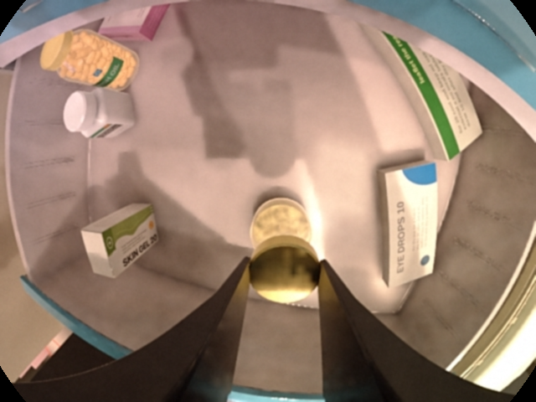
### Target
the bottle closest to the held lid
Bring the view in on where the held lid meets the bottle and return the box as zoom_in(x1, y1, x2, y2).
zoom_in(210, 200, 330, 320)
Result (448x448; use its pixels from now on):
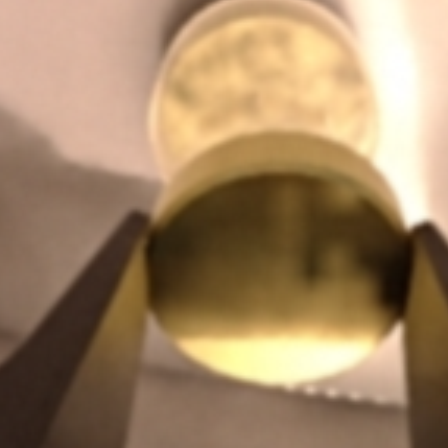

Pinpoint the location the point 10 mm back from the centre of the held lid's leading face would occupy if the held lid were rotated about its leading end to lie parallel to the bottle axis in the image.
(279, 284)

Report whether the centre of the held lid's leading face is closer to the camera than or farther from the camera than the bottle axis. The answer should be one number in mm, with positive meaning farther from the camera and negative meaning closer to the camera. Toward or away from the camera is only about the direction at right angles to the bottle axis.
-5

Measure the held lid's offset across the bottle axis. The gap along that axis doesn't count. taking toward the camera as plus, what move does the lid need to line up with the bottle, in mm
-5 mm

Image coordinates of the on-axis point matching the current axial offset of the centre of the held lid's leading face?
(264, 273)

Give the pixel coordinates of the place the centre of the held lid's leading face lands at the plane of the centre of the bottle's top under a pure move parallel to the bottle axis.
(276, 160)

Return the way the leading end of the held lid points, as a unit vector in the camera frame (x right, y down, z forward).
[0.07, -0.28, 0.96]

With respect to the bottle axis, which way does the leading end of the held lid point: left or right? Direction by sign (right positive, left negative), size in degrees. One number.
0.5

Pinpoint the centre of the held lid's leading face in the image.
(278, 245)

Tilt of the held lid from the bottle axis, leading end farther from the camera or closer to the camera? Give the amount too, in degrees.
1.4° closer

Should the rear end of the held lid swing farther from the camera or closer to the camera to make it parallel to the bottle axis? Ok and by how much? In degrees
1.4° closer

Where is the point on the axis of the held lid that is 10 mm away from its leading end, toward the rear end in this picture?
(278, 286)
